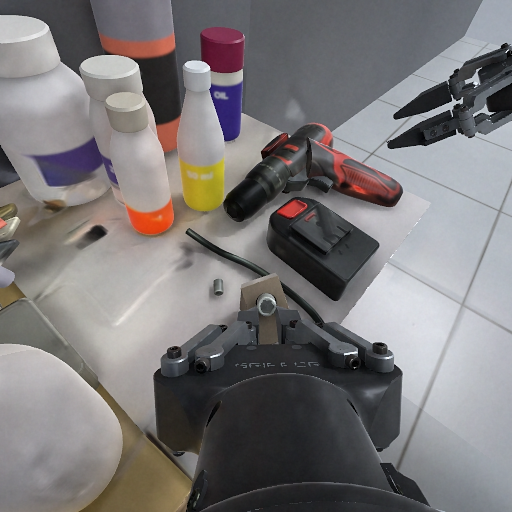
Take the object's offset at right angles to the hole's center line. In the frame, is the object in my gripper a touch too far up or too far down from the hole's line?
up
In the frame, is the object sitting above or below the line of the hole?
Above
